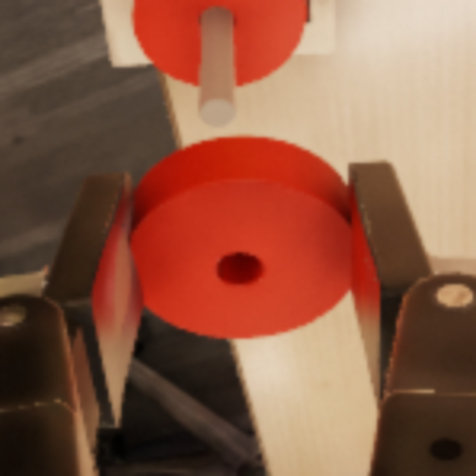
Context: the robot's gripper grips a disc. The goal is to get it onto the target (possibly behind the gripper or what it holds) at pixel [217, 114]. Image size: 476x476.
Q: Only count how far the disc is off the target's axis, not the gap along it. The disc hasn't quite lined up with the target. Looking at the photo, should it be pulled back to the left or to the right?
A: It should be pulled back to the left.
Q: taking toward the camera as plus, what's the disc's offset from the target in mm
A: +2 mm
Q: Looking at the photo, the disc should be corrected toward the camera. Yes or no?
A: No
